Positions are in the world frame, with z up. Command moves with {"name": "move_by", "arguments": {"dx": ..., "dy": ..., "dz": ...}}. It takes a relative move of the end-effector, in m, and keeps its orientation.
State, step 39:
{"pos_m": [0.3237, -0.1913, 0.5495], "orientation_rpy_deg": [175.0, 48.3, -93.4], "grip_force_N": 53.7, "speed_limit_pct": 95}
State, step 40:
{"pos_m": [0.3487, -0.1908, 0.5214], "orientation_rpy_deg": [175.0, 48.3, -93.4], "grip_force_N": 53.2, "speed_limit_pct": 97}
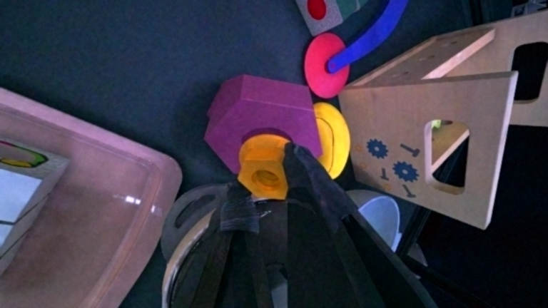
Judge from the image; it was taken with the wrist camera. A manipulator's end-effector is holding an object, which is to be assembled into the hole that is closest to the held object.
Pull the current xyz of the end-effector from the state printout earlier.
[0.3487, -0.1908, 0.5214]
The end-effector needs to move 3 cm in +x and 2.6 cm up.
{"name": "move_by", "arguments": {"dx": 0.0300, "dy": 0.0000, "dz": 0.0260}}
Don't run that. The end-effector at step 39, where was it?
[0.3237, -0.1913, 0.5495]
